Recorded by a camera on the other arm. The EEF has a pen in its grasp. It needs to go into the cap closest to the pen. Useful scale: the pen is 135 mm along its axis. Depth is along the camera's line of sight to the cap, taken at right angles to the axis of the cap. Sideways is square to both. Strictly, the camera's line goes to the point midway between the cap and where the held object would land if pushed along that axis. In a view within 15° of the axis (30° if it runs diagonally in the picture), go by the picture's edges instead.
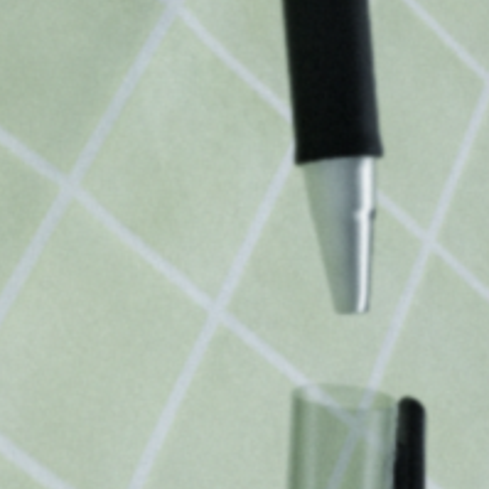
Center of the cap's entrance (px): (343, 396)
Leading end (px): (352, 313)
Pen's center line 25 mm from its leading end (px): (330, 67)
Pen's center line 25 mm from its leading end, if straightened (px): (368, 61)
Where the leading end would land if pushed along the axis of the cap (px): (347, 389)

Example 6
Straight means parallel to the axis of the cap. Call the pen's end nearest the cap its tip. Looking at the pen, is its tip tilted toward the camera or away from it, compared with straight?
toward

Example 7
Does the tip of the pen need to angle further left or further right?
Further left

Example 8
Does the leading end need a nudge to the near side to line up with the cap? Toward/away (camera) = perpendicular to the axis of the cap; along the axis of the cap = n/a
Yes

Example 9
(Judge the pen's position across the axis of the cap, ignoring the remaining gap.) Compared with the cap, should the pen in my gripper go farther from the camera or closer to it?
It should go closer to the camera.

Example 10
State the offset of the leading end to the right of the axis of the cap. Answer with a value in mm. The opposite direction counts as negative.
+0.3

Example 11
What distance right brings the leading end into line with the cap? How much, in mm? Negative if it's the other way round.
-0.3
